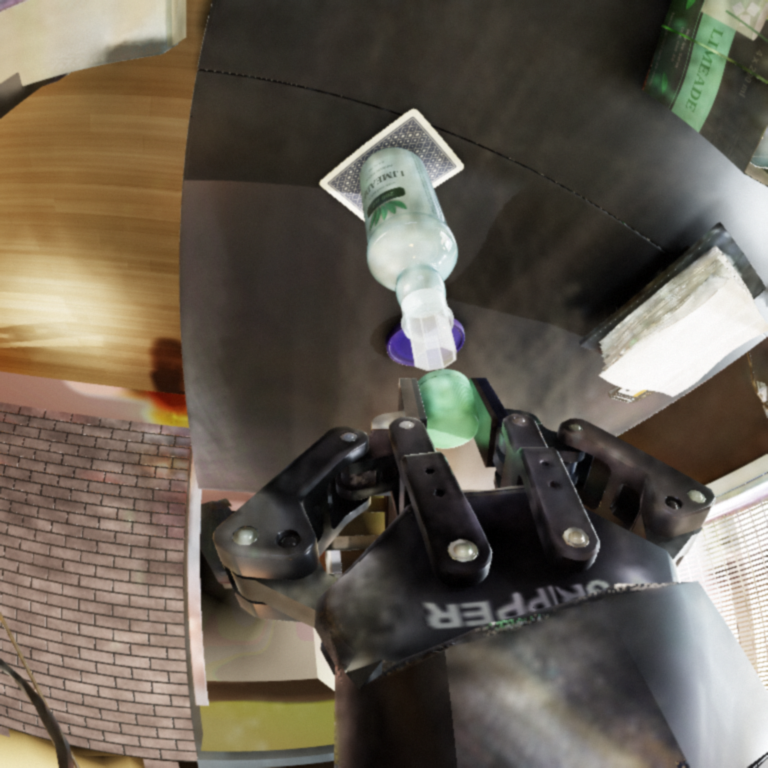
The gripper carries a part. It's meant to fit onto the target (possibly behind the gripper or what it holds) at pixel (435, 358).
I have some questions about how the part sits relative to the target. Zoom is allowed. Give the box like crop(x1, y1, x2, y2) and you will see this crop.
crop(360, 300, 520, 460)
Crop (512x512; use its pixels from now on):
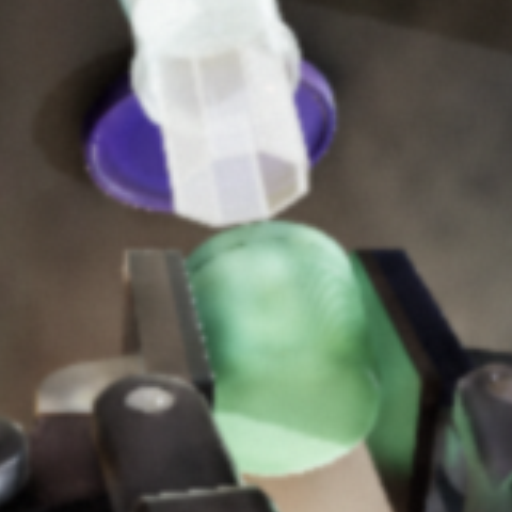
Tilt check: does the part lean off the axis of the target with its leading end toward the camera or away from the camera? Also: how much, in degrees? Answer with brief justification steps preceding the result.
If it were straight, the part would be seen about 63° from end-on
It's seen about 45° from end-on
Its rear end leans 63 - 45 = 18° toward the camera, so its leading end points away from the camera
=> Away, 18°
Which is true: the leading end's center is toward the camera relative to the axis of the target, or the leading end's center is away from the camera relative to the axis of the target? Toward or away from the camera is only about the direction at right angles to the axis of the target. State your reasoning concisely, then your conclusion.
Leading end at (262, 289), target at (241, 187)
Gap along the axis ≈ 15.4 mm
Pushed straight on, it lands at (242, 194)
Its miss has a component of 7.2 px away from the camera
Scale that way ≈ 3.75 px/mm
Offset = 7.2 / 3.75 = 1.9 mm
=> Away
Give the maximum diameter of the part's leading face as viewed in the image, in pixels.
183 px
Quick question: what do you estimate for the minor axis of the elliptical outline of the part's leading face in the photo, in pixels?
129 px
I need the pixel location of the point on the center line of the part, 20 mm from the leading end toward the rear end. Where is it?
(283, 401)
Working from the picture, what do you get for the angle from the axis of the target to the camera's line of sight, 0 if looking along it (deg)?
58°
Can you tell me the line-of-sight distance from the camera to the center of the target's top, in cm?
17.8 cm
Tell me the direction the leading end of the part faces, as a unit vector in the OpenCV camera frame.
[-0.03, -0.68, 0.73]
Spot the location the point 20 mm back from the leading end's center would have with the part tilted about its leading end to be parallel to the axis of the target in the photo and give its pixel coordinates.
(288, 425)
